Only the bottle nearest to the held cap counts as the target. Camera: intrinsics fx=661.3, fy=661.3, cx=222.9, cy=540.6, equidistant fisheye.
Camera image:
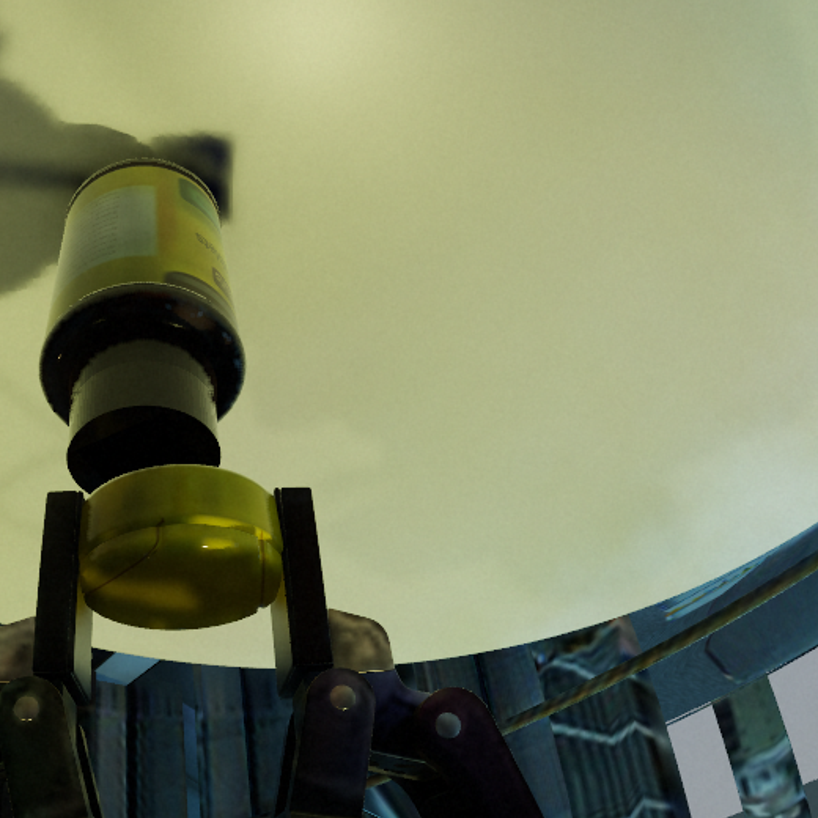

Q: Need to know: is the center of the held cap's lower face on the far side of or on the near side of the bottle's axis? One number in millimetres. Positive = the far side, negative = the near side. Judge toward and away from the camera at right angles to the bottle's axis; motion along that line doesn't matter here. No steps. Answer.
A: 1.6

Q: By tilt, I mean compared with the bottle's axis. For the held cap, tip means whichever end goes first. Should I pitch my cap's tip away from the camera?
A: Yes.

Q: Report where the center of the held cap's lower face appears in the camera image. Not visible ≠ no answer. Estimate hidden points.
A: (178, 522)

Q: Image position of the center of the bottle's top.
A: (143, 462)

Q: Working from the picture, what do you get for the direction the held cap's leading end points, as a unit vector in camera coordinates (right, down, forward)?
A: [-0.07, -0.88, 0.48]

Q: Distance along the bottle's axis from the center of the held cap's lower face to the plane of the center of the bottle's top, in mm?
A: 15.0 mm

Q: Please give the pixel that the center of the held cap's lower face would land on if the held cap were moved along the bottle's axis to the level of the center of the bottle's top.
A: (176, 465)
